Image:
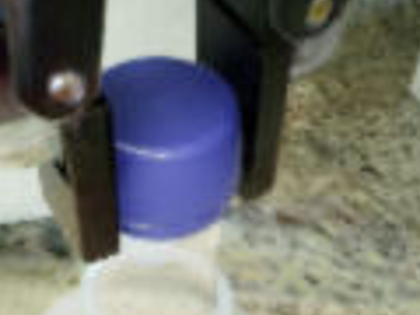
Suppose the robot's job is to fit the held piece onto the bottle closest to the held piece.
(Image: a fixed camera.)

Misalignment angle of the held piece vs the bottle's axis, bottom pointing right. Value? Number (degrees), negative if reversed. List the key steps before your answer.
Bottom at (161, 188)
20 mm back along its center line: (157, 107)
If it were straight, that would be at (170, 97)
The difference has a component of 11.3 px left
At about 5.68 px/mm, that's 11.3 / 5.68 = 2.0 mm
Its top leans asin(2.0 / 20) = 6° that way, so its bottom points right
Answer: 6
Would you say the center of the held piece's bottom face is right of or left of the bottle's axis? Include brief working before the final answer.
Bottom at (161, 188), bottle at (164, 226)
Gap along the axis ≈ 8.4 mm
Pushed straight on, it lands at (158, 222)
Its miss has a component of 6.4 px left
Scale that way ≈ 4.99 px/mm
Offset = 6.4 / 4.99 = 1.3 mm
Answer: Left
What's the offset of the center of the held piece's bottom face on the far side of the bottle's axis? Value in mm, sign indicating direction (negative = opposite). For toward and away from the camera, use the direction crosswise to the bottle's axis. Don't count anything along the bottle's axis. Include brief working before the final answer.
Bottom at (161, 188), bottle at (164, 226)
Gap along the axis ≈ 8.4 mm
Pushed straight on, it lands at (158, 222)
Its miss has a component of 3.7 px farther from the camera
Scale that way ≈ 3.03 px/mm
Offset = 3.7 / 3.03 = 1.2 mm
Answer: 1.2
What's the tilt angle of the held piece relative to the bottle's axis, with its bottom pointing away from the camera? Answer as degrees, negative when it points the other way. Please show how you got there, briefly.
Bottom at (161, 188)
20 mm back along its center line: (157, 107)
If it were straight, that would be at (170, 97)
The difference has a component of 9.1 px closer to the camera
At about 2.76 px/mm, that's 9.1 / 2.76 = 3.3 mm
Its top leans asin(3.3 / 20) = 9° that way, so its bottom points farther from the camera
Answer: 9
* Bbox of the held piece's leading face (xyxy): [85, 139, 236, 243]
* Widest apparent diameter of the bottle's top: 115 px
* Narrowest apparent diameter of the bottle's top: 70 px
